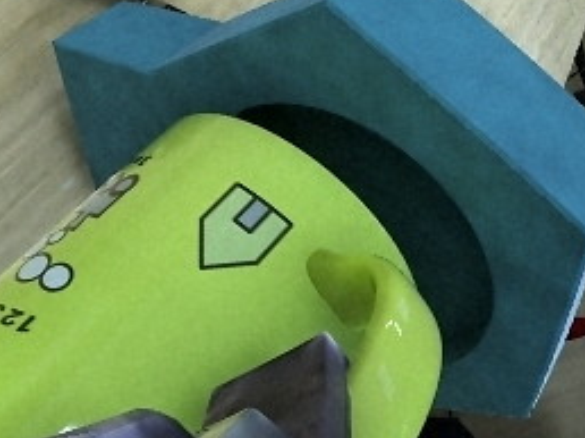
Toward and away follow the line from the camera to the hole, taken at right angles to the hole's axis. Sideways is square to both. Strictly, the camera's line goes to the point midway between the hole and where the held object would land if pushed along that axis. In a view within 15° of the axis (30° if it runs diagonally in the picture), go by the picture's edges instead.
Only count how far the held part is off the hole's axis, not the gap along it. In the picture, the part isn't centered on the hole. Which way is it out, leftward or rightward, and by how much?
Leftward, 11.8 mm
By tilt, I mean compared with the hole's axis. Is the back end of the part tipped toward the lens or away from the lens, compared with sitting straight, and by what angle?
Away from the lens, 8°
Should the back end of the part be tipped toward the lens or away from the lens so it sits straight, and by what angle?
Toward the lens, 8°
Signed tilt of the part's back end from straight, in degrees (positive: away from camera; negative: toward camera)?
+8°
